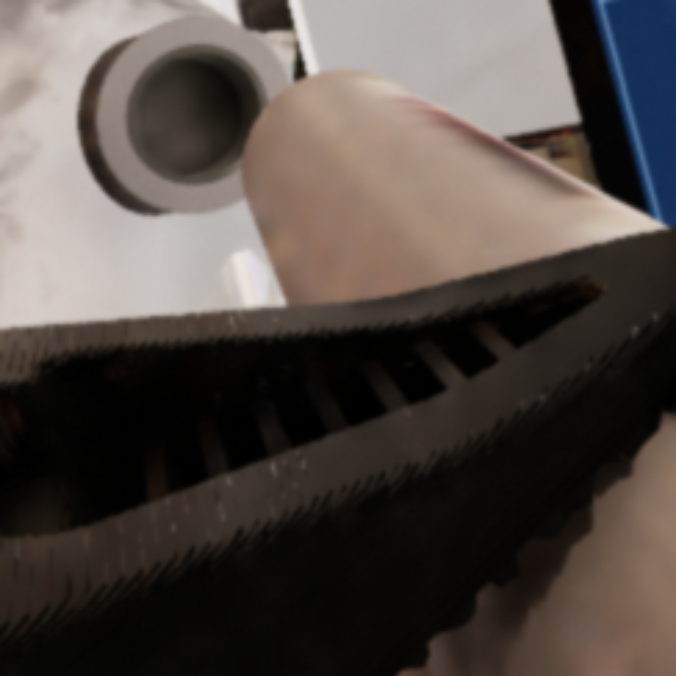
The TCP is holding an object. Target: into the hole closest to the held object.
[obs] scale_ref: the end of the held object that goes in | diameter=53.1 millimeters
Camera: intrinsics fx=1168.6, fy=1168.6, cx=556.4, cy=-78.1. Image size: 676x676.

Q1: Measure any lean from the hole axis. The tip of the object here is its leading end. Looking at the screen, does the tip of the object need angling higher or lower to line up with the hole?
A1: Lower
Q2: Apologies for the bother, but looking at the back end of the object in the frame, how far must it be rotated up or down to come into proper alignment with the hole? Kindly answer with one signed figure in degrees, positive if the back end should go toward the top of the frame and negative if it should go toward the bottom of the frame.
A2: +10°
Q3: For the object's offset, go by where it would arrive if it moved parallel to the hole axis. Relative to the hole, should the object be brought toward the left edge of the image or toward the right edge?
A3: It should be brought toward the right edge.
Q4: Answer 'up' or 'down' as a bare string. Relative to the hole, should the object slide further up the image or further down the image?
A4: up
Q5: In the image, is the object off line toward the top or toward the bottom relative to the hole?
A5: Toward the bottom
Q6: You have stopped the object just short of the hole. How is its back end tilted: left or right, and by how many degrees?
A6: Left, 10°
